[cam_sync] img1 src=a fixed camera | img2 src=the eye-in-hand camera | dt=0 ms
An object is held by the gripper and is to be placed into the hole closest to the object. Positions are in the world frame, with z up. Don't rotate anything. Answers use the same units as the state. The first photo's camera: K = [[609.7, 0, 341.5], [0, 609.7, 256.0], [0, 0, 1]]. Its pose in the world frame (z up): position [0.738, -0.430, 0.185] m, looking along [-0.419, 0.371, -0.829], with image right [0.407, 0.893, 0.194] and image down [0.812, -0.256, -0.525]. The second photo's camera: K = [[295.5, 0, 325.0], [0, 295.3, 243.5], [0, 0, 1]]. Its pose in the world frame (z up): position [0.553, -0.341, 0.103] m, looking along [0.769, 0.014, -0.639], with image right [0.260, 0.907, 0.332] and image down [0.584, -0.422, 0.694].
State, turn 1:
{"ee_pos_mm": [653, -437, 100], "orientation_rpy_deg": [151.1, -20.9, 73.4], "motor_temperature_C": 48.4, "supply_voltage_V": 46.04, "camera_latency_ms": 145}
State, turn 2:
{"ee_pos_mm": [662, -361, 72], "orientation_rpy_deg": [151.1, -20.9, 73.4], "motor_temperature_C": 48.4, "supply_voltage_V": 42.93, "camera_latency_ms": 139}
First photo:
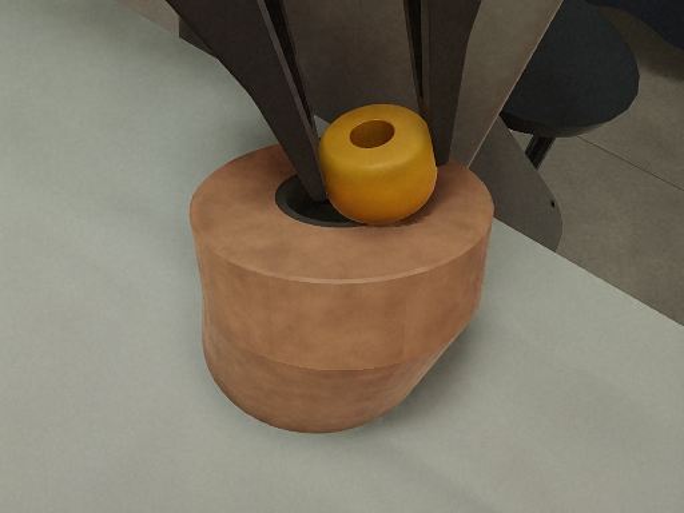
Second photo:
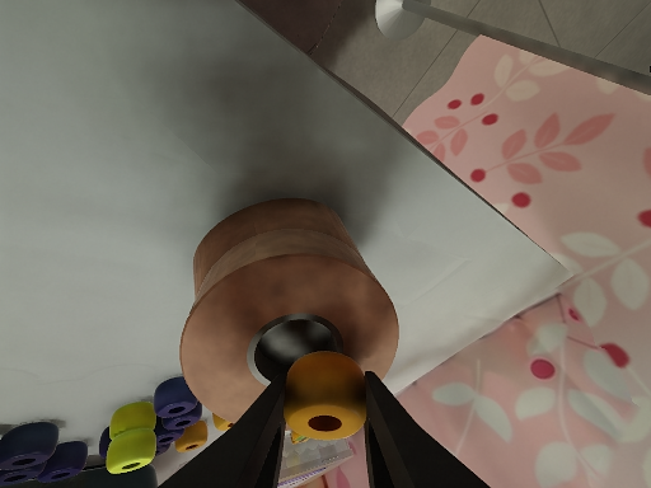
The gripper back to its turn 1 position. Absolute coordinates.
[653, -437, 100]
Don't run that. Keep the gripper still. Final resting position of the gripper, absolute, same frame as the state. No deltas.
[662, -361, 72]
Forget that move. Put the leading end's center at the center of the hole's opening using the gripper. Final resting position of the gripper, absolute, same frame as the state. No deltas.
[655, -368, 65]
